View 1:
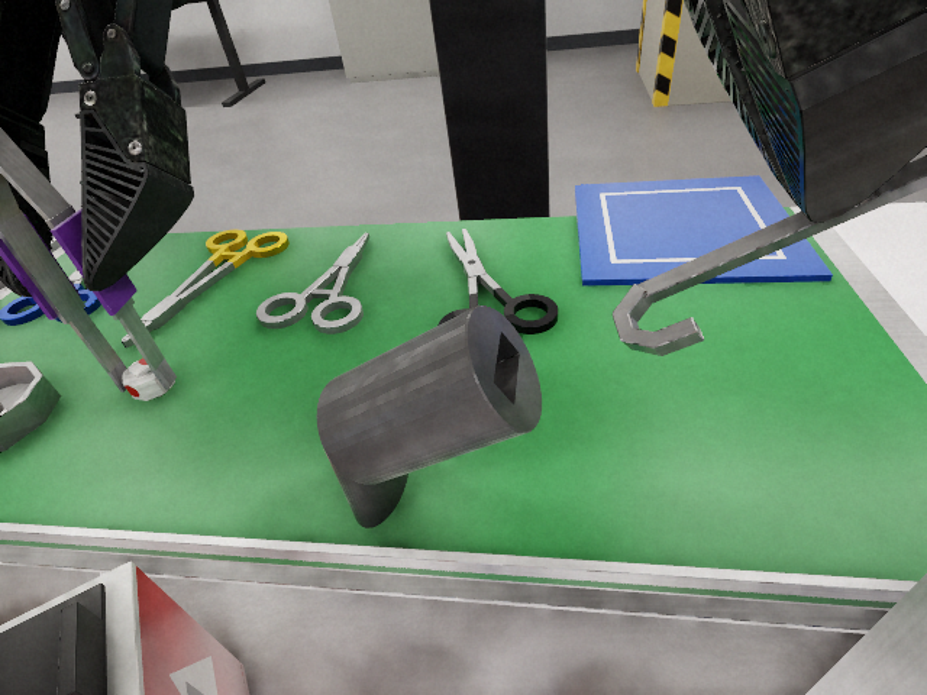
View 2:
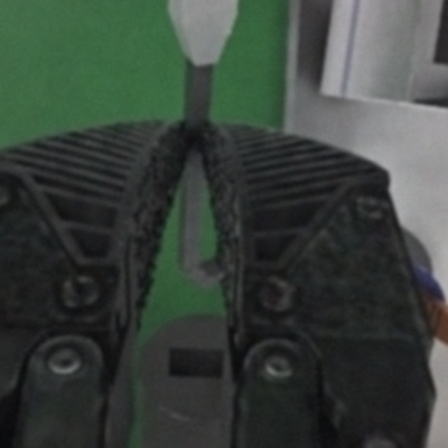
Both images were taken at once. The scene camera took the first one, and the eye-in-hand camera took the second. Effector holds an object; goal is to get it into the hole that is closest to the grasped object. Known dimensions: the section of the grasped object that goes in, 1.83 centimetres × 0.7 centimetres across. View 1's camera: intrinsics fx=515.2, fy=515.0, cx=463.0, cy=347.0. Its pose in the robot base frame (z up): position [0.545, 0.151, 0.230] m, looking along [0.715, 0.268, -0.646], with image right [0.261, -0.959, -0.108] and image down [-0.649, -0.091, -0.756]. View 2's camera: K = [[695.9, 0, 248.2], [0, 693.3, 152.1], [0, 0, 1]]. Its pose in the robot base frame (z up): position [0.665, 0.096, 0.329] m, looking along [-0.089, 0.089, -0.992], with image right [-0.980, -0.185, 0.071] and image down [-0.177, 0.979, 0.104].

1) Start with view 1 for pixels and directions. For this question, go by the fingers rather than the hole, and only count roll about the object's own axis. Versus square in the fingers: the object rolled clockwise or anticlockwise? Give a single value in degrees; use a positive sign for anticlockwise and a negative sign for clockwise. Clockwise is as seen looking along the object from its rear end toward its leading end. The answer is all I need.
26.2

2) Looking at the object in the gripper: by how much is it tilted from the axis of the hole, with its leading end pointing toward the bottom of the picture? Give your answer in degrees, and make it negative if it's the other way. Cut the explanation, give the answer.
0.1

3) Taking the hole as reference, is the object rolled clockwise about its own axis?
no

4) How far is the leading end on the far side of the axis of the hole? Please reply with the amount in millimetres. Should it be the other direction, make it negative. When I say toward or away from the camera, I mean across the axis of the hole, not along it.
2

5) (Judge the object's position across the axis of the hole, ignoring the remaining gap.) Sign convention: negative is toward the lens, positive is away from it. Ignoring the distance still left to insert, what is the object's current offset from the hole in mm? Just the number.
2

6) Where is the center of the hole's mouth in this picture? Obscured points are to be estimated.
(507, 366)

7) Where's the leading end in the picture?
(620, 331)

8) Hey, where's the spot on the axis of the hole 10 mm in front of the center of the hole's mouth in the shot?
(538, 353)

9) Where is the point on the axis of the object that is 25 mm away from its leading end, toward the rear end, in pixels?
(721, 289)

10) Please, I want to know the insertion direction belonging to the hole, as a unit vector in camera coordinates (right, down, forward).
[-0.79, 0.37, 0.48]

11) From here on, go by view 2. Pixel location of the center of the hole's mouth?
(204, 362)

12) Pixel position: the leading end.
(210, 278)

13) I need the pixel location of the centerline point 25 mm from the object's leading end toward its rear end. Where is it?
(216, 208)

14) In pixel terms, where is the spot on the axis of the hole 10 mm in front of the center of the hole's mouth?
(206, 341)

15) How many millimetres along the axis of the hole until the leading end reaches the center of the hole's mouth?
32 mm

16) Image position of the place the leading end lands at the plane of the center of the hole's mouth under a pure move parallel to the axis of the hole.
(203, 352)

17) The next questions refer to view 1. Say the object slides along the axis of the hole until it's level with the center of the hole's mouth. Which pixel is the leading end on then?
(514, 374)
